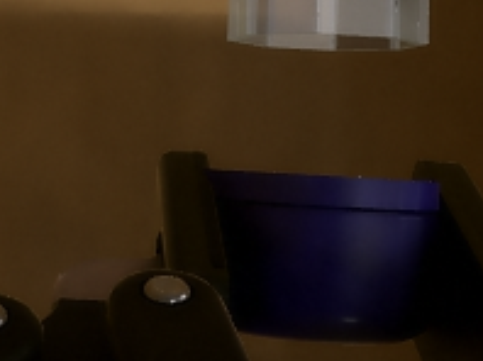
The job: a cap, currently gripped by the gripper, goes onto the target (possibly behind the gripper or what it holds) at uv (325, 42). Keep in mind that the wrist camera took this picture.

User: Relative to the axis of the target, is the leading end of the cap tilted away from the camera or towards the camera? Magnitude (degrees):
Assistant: Away, 1°
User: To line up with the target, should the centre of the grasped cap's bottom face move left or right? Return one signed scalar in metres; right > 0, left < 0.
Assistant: 0.0005
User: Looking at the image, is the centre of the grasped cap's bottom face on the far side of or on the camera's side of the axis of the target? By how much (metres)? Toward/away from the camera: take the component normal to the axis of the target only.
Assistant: Unclear from this view: probably between 0.0050 m to the camera's side and 0.0110 m to the far side. I'd look again from closer, or from another side.
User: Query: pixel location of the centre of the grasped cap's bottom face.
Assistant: (318, 175)
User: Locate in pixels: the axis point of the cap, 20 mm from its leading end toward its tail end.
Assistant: (312, 330)
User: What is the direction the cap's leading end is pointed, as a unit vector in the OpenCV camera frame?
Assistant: [0.06, -0.99, 0.09]
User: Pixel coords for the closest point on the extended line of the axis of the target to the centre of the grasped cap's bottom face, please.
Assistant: (321, 175)
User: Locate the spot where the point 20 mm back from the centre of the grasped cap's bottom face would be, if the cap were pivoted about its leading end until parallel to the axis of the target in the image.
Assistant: (313, 330)
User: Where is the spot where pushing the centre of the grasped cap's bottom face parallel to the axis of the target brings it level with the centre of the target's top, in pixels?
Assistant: (321, 43)
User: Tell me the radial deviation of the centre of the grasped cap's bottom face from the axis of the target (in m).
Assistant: 0.0021 m
